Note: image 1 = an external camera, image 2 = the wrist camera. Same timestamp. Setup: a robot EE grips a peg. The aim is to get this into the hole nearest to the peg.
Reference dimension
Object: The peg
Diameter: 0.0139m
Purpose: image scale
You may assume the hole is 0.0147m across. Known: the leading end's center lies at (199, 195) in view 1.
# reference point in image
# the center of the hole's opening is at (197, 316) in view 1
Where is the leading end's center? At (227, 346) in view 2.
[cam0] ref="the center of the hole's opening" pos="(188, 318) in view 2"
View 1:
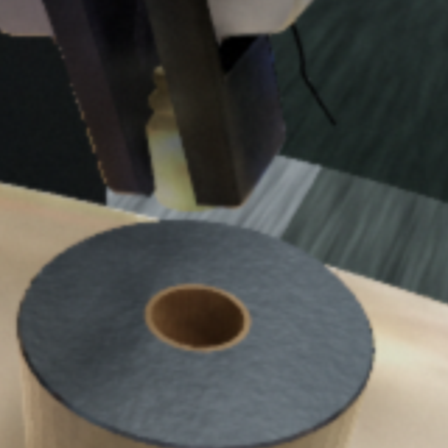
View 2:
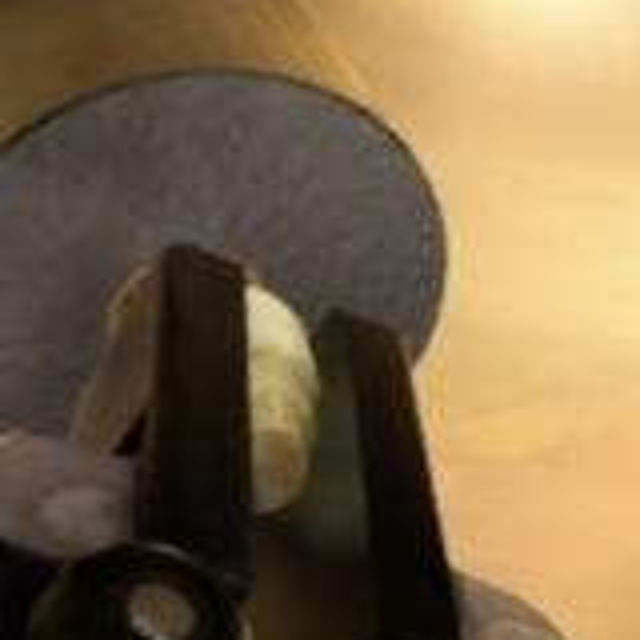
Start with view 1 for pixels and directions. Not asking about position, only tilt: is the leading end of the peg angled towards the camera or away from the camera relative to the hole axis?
Towards

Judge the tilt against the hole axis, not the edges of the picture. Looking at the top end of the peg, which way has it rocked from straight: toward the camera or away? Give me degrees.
Away from the camera, 8.2°

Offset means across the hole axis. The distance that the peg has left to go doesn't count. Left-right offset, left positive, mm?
1.4 mm

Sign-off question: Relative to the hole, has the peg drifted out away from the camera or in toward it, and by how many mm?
Out away from the camera, 9.1 mm

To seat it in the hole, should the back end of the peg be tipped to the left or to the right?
right
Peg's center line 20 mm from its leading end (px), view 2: (253, 467)
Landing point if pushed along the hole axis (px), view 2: (182, 244)
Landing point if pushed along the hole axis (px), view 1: (192, 281)

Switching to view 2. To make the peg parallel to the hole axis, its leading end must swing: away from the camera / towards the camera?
Towards

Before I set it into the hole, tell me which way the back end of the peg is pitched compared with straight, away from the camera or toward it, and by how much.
Toward the camera by 11.5°

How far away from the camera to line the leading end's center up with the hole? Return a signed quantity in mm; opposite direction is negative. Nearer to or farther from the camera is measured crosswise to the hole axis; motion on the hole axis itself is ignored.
+8.9

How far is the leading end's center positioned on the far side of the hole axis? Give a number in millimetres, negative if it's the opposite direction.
-8.9
